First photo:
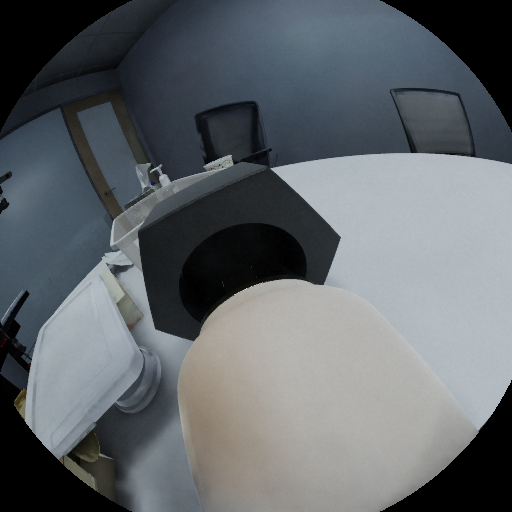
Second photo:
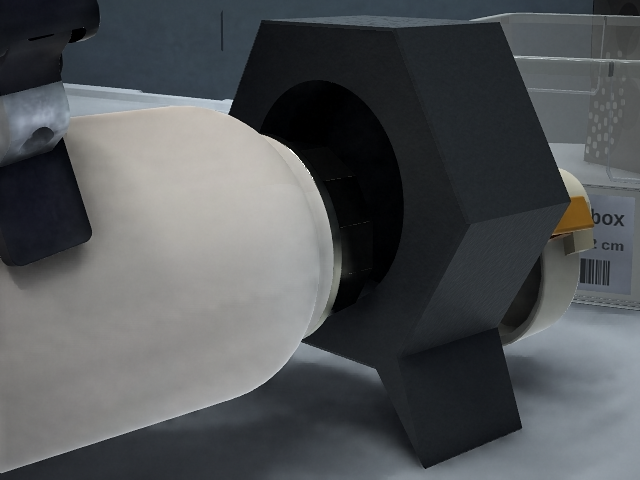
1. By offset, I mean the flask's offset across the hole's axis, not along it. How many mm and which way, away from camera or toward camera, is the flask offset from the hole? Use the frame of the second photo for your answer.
4 mm away from the camera.
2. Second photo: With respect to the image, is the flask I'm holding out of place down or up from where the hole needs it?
down
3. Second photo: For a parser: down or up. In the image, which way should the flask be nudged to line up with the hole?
up
